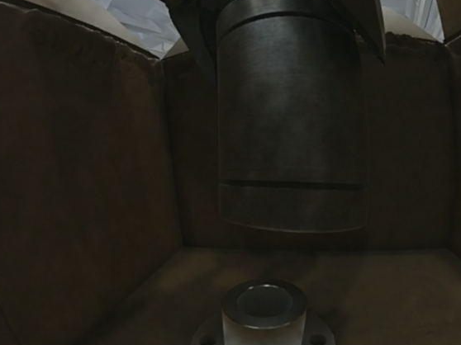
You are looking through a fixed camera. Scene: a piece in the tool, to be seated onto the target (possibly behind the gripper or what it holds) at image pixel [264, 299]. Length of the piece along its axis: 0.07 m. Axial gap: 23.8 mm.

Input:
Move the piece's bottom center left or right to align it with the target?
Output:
left
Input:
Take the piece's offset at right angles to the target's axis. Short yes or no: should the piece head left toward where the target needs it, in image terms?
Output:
Yes
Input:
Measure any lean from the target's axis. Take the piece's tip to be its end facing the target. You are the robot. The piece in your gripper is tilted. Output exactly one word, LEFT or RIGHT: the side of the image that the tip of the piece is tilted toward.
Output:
LEFT
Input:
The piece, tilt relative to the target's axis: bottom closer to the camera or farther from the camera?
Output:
closer
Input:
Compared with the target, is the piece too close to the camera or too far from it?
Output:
Too far
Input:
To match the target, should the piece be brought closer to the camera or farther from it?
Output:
Closer
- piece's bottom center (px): (292, 216)
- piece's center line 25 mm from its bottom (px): (293, 142)
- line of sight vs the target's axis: 54.8°
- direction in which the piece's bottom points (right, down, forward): [0.01, 0.99, 0.15]
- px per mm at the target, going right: 3.0
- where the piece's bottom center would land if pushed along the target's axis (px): (291, 276)
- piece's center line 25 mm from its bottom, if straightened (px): (289, 142)
